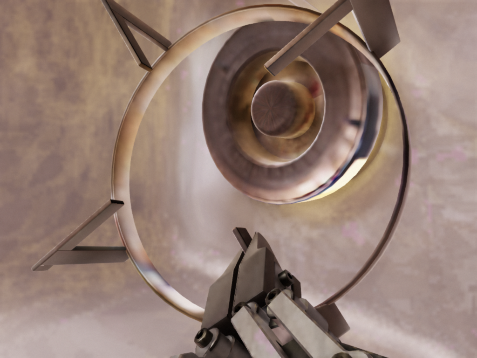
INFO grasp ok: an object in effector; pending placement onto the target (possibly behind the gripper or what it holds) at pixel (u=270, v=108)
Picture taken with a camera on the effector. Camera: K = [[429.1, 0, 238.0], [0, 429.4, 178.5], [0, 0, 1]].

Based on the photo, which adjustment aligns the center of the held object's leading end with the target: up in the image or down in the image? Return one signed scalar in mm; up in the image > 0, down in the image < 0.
37
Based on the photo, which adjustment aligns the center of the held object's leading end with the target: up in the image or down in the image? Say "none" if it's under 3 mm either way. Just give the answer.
up
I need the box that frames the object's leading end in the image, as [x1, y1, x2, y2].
[126, 16, 411, 325]
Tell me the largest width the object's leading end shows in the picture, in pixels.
313
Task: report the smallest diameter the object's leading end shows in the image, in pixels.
279
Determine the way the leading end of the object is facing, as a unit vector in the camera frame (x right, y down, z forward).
[0.45, 0.14, 0.88]
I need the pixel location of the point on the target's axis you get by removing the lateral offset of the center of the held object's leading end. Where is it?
x=216, y=101
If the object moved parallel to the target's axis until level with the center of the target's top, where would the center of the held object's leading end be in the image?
x=297, y=160
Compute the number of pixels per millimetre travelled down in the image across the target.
1.4
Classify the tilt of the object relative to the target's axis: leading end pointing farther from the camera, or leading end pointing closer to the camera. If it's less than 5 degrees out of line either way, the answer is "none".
farther
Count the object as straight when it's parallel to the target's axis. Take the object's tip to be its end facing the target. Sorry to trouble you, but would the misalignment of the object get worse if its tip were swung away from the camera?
Yes
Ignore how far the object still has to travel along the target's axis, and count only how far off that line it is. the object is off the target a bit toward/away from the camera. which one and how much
toward, 24 mm
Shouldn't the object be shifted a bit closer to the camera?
No
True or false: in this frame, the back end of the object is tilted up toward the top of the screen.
True
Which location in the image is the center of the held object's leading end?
x=246, y=164
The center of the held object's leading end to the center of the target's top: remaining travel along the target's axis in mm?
62 mm
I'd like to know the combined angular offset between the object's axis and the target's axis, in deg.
16
